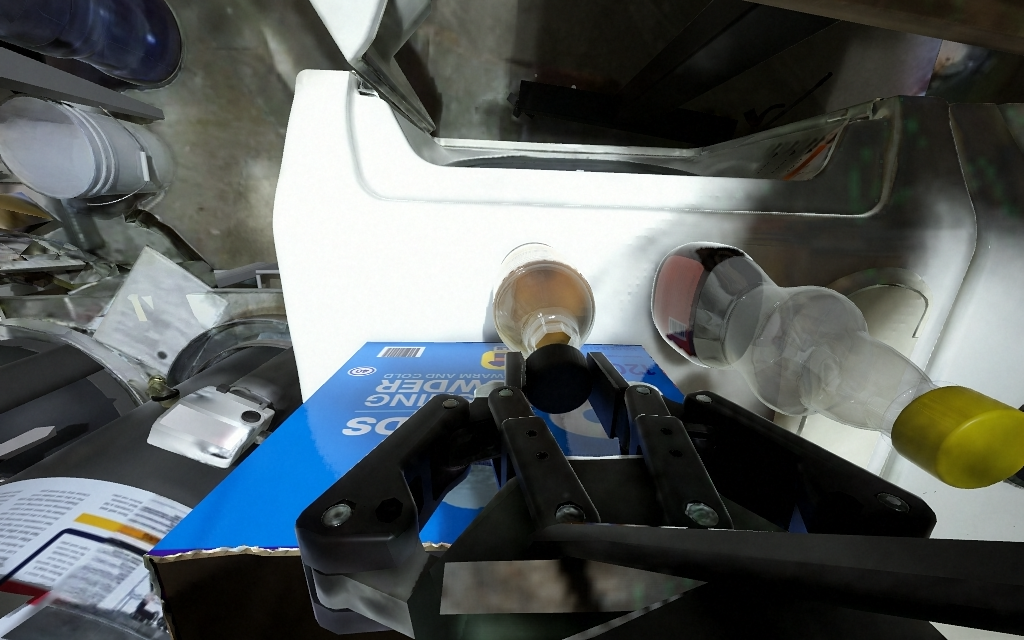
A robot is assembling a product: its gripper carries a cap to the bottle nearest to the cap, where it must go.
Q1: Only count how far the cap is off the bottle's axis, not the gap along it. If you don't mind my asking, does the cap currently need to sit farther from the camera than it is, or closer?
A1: closer
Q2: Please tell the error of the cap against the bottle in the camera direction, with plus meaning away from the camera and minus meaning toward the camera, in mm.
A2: +1.9 mm
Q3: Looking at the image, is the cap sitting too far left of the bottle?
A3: Yes
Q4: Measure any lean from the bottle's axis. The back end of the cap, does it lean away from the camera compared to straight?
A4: Yes
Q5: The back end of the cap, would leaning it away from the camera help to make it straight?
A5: No
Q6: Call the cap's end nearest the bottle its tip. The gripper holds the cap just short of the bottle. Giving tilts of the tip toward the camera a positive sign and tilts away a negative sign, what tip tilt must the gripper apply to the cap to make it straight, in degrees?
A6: -11°
